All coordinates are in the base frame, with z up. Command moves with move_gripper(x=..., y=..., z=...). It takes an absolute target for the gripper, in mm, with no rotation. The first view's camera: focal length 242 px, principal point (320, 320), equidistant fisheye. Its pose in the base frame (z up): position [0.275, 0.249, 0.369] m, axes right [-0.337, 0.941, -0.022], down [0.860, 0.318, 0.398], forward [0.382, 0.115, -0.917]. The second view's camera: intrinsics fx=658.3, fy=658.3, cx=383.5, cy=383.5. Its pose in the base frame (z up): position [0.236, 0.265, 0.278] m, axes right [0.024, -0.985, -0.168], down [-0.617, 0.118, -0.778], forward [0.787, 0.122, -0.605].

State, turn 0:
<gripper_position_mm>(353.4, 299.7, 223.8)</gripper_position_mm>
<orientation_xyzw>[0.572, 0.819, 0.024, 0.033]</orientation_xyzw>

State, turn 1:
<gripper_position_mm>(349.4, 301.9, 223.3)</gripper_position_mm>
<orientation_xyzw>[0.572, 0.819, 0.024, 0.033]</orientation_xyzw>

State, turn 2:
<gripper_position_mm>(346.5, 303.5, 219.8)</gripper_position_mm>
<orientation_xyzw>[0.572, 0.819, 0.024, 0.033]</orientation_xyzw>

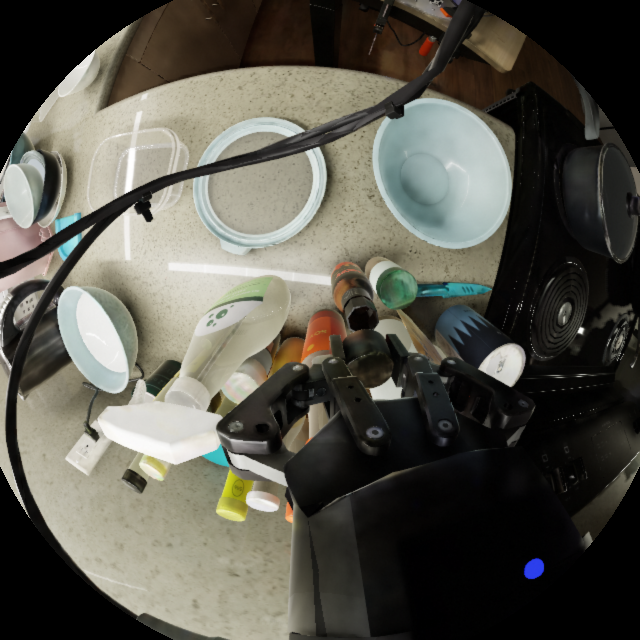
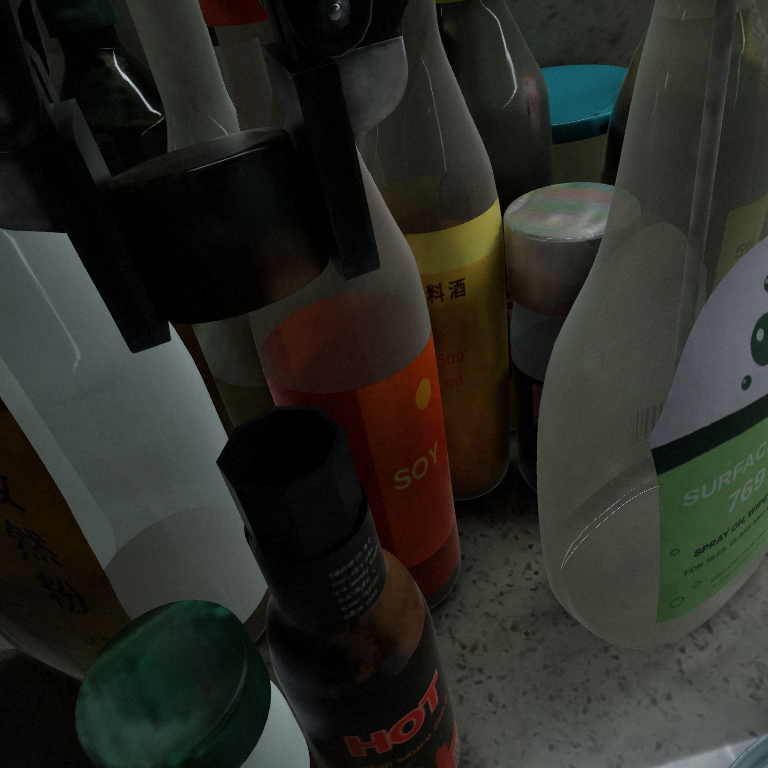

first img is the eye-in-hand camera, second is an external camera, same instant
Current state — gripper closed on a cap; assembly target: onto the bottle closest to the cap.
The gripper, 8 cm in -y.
move_gripper(x=346.5, y=223.5, z=219.8)
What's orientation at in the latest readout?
[0.572, 0.819, 0.024, 0.033]
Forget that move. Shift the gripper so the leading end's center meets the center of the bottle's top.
move_gripper(x=339.2, y=305.2, z=183.9)
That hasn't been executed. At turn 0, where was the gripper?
(353.4, 299.7, 223.8)
